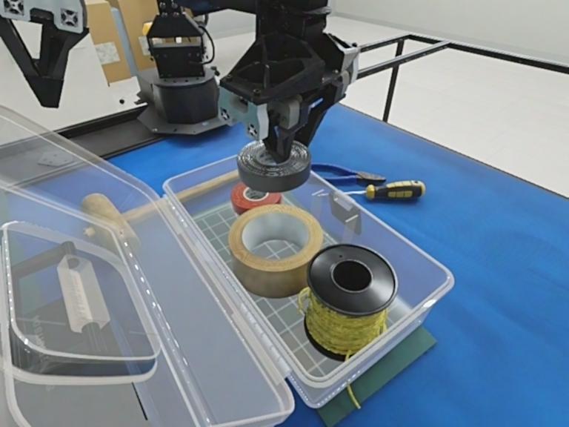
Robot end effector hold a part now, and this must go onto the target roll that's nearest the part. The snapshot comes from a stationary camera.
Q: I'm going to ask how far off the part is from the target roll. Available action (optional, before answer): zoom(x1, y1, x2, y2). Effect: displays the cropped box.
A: zoom(150, 120, 380, 350)
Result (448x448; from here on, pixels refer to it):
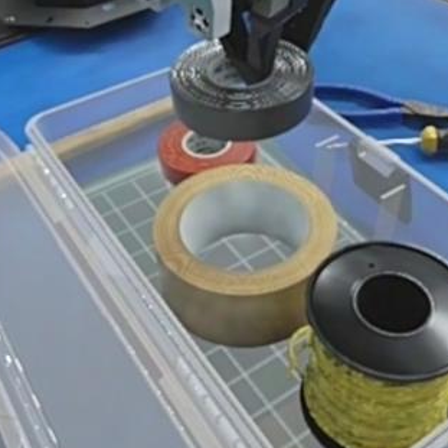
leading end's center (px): (242, 100)
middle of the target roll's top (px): (244, 222)
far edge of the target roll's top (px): (242, 163)
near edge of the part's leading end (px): (244, 143)
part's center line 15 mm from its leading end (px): (241, 76)
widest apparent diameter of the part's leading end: 140 px
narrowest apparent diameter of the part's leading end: 79 px
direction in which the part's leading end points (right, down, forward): [0.02, 0.75, 0.66]
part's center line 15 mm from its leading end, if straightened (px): (242, 76)
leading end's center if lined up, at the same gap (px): (241, 119)
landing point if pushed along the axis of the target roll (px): (246, 201)
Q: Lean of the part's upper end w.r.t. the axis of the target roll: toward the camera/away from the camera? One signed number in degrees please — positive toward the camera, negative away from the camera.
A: 0
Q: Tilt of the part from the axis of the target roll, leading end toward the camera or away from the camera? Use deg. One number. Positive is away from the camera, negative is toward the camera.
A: 0
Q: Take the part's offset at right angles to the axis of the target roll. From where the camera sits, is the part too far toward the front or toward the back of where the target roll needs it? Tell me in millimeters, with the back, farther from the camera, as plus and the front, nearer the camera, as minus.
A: +18.4 mm
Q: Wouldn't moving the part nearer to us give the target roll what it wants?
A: Yes
